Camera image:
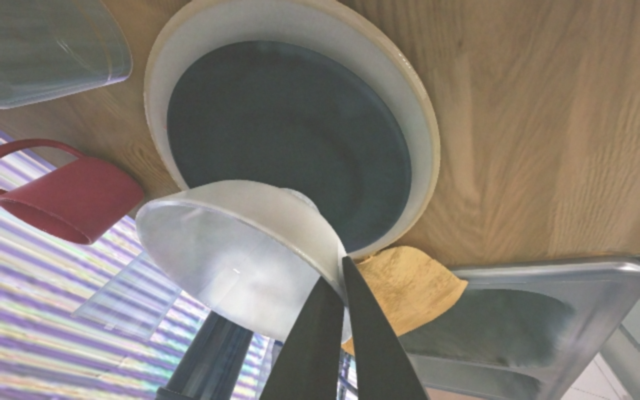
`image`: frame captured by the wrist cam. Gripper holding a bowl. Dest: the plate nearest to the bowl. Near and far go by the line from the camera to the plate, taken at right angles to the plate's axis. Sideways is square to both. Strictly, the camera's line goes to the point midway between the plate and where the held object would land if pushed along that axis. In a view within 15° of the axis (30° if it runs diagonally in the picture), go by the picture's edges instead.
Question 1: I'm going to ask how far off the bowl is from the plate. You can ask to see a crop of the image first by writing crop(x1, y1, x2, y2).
crop(110, 0, 490, 380)
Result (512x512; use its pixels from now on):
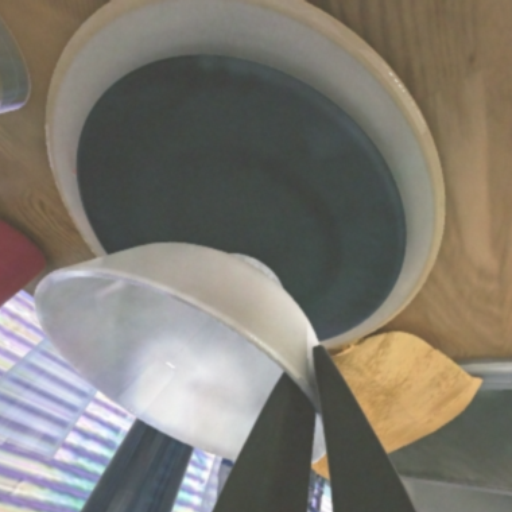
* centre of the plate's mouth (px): x=238, y=261
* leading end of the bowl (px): x=244, y=288
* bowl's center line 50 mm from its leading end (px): x=210, y=342
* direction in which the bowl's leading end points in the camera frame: [0.29, -0.58, 0.76]
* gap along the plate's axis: 6 mm
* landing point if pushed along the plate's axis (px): x=246, y=283
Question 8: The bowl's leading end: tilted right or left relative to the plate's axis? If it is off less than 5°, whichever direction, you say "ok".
right
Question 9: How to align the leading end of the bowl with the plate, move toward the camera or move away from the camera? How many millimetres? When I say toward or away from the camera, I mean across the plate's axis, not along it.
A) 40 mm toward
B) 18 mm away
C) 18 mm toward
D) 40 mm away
C
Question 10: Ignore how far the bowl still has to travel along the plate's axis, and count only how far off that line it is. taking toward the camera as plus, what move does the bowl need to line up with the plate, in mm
+18 mm
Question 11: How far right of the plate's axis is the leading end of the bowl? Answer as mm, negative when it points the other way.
13
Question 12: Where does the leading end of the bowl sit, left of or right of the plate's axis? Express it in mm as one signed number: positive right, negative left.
13
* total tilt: 7°
